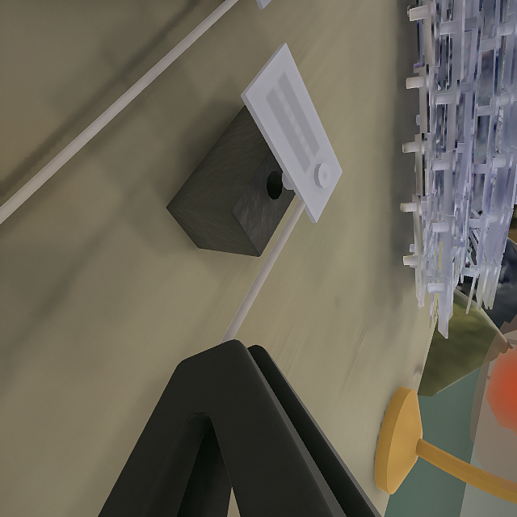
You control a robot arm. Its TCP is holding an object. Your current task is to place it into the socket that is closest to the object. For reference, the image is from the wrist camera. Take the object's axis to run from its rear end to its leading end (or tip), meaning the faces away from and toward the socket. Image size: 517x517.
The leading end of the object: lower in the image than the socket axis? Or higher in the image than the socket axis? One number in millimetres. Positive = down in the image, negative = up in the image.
-1.8

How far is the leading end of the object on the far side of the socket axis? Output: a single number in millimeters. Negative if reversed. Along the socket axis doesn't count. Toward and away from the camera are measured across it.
2.1

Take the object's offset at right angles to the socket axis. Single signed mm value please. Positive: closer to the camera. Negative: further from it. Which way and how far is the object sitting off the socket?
-2.1

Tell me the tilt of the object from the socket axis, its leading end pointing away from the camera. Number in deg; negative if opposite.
3

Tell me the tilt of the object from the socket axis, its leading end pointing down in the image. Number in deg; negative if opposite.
4

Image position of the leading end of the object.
(288, 178)

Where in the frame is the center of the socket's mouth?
(274, 185)

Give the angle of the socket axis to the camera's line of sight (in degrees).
56°

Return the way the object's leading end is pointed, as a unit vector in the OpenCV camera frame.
[-0.76, -0.06, 0.64]

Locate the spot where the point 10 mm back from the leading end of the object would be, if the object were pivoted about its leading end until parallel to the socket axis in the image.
(319, 178)

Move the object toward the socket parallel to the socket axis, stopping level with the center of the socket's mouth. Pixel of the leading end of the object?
(278, 178)
